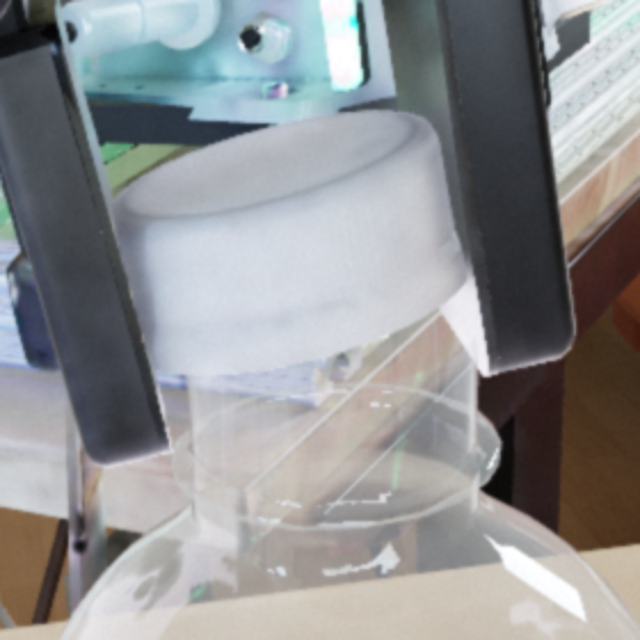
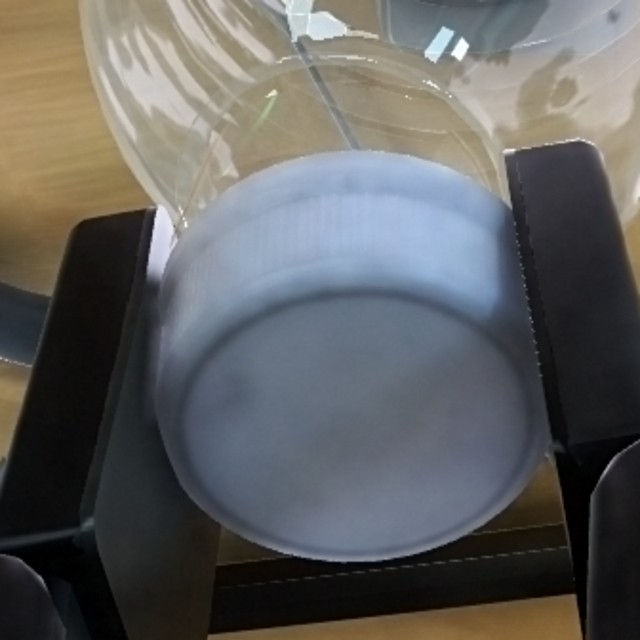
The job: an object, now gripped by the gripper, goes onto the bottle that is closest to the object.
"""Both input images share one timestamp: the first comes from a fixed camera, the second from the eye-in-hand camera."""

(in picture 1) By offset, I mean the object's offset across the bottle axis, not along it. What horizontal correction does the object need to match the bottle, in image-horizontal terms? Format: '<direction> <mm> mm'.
right 2.7 mm
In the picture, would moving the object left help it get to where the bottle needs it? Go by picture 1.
No
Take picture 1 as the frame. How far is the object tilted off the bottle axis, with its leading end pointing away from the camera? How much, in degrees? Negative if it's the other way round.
-1.8
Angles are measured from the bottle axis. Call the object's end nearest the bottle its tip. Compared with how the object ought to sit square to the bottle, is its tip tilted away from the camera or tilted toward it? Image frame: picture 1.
Toward it
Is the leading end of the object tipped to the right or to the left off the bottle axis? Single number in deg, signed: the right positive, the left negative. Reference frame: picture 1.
9.2
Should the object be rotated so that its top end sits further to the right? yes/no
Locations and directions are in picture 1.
yes
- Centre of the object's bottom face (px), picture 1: (292, 305)
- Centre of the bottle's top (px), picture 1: (330, 438)
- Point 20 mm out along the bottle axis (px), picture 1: (323, 213)
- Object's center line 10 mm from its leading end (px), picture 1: (267, 190)
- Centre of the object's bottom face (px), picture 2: (356, 312)
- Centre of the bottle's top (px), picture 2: (346, 216)
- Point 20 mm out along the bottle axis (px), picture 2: (301, 380)
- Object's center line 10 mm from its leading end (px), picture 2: (359, 407)
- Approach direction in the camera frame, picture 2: [0.10, -0.54, 0.83]
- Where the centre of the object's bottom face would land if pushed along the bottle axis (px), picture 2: (380, 215)
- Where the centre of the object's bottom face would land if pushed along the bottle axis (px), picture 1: (297, 441)
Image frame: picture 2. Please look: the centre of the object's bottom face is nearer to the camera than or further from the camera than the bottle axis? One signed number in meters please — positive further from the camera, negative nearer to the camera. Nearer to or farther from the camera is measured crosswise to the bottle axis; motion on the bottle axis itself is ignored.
-0.0009
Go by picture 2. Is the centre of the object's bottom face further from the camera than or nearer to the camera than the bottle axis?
Nearer
